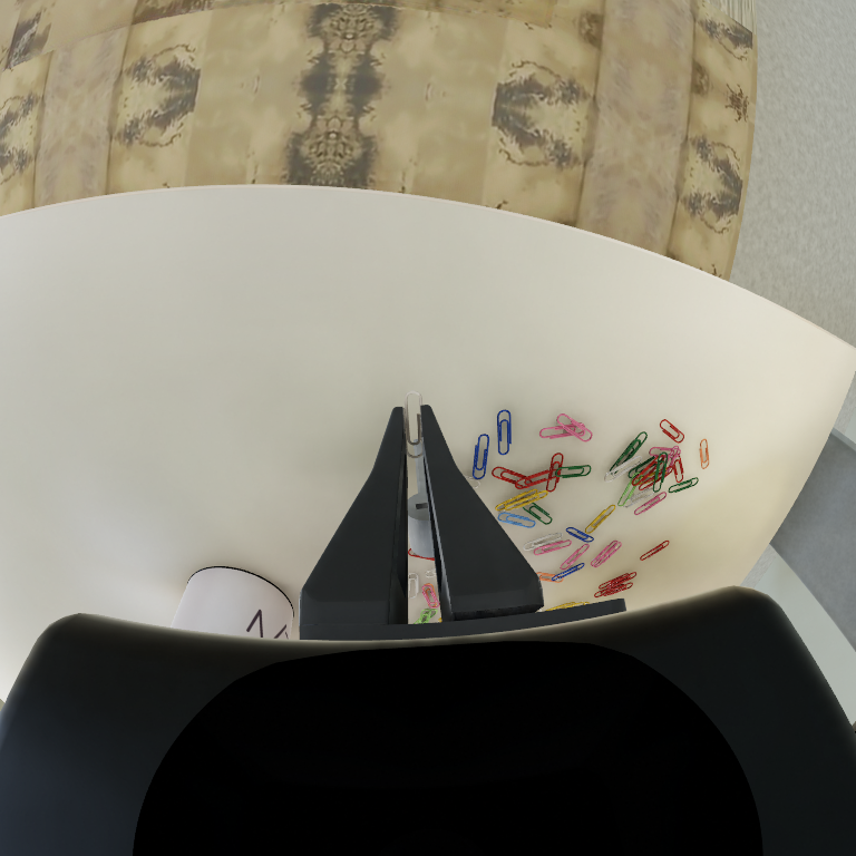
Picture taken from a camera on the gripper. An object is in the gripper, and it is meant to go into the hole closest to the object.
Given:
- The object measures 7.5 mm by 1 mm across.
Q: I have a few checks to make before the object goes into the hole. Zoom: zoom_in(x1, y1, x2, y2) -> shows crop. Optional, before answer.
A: zoom_in(340, 320, 540, 520)
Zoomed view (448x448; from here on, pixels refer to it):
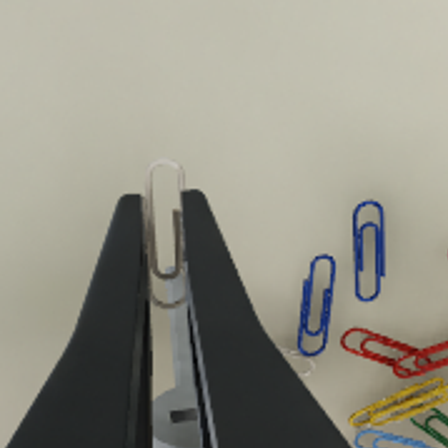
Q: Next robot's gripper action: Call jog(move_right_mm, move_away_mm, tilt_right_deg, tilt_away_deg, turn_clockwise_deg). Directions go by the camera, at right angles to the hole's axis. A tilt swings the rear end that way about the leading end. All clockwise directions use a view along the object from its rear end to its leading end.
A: jog(2.1, 0.1, -3, 0, -4)
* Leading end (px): [169, 308]
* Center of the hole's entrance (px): [195, 414]
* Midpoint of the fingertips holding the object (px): [162, 213]
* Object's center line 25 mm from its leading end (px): [160, 171]
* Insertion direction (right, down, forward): [0.10, 0.87, 0.48]
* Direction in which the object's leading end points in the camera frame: [0.04, 0.88, 0.47]
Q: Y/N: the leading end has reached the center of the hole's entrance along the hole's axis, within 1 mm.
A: No
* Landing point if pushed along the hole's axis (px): [184, 415]
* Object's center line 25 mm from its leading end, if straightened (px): [151, 173]
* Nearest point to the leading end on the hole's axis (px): [182, 307]
